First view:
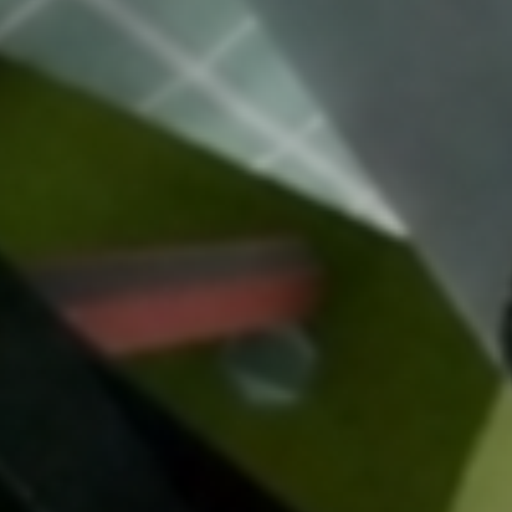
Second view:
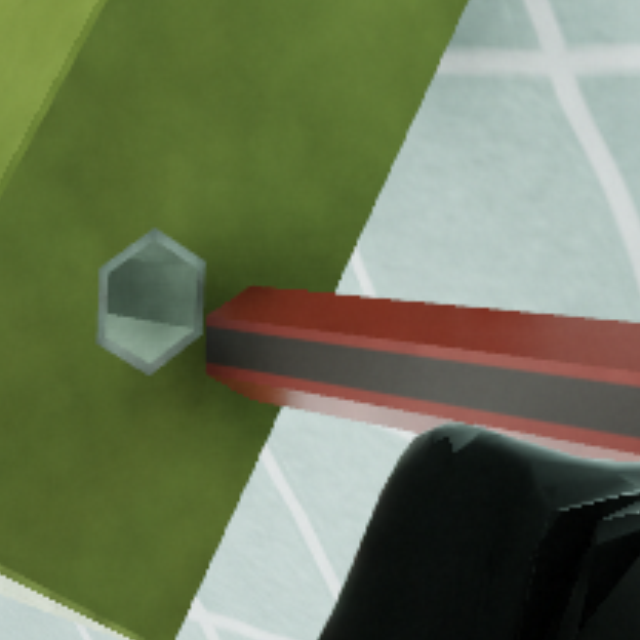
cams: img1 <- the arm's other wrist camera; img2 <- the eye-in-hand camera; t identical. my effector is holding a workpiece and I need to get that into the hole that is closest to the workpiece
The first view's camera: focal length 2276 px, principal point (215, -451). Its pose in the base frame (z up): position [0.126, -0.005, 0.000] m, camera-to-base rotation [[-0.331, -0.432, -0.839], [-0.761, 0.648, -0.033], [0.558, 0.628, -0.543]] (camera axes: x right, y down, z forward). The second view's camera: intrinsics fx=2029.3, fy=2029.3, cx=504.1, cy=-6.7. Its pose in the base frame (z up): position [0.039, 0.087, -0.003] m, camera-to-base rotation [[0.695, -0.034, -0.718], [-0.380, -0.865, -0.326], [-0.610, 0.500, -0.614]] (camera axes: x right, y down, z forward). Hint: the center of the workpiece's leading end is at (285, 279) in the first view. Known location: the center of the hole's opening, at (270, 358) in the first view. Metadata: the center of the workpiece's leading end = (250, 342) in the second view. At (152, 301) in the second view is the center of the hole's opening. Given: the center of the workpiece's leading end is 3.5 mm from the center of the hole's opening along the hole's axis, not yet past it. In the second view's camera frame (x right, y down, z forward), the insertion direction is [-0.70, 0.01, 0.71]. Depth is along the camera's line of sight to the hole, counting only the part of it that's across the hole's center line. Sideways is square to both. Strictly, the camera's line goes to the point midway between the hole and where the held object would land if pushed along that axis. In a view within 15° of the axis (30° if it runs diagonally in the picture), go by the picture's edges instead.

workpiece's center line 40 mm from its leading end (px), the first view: (115, 302)
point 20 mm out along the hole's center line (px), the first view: (201, 322)
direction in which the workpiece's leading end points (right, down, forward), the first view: [0.35, 0.25, 0.90]
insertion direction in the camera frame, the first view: [0.31, 0.45, 0.84]
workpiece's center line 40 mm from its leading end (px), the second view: (573, 390)
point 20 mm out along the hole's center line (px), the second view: (336, 331)
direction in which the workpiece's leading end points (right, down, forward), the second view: [-0.54, 0.08, 0.84]
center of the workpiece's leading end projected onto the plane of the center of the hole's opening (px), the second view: (220, 337)
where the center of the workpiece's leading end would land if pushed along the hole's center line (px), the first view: (296, 285)
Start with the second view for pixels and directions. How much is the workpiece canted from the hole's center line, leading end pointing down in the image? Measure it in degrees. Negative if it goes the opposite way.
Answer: 1
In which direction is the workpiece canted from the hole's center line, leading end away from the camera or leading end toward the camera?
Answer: away
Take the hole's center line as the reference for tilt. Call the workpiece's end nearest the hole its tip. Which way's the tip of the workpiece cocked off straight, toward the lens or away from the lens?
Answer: Away
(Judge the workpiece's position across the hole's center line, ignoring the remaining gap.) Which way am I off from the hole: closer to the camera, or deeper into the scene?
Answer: Deeper into the scene.
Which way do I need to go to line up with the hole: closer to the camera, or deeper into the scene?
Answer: Closer to the camera.
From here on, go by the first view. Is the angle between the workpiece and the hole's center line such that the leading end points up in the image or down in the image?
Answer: up
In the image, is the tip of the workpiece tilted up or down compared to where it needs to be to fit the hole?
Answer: up
